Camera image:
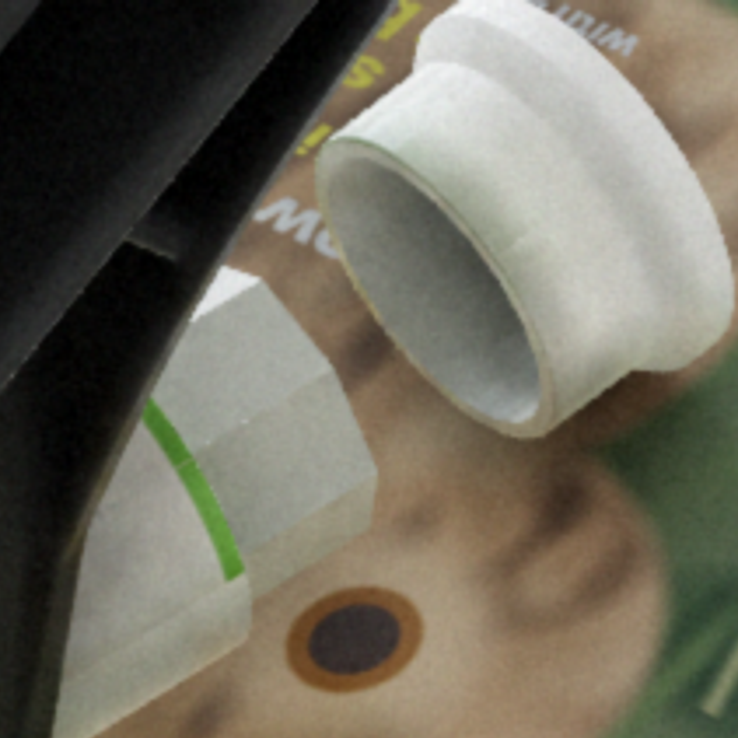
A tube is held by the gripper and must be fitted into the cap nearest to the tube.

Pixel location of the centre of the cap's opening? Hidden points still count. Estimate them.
[432, 290]
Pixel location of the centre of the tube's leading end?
[289, 394]
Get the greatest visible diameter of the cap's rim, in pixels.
322
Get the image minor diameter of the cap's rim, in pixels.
116
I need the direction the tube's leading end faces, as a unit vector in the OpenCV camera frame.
[0.79, -0.52, 0.32]
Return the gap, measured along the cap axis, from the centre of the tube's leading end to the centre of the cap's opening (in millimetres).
16
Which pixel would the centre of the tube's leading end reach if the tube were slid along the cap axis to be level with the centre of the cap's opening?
[447, 275]
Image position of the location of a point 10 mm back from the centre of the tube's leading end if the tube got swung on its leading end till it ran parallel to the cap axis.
[191, 469]
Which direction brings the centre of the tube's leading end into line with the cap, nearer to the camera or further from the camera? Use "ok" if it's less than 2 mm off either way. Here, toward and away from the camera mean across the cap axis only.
further
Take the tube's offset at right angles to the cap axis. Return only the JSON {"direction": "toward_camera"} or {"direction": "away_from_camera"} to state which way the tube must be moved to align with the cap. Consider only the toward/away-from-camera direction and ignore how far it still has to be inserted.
{"direction": "away_from_camera"}
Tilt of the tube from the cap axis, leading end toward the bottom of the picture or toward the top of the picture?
down
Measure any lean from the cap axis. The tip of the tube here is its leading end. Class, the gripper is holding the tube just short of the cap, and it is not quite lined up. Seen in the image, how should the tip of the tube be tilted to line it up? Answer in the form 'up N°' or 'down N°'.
up 5°
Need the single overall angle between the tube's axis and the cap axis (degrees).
5
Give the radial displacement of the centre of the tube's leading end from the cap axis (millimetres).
5
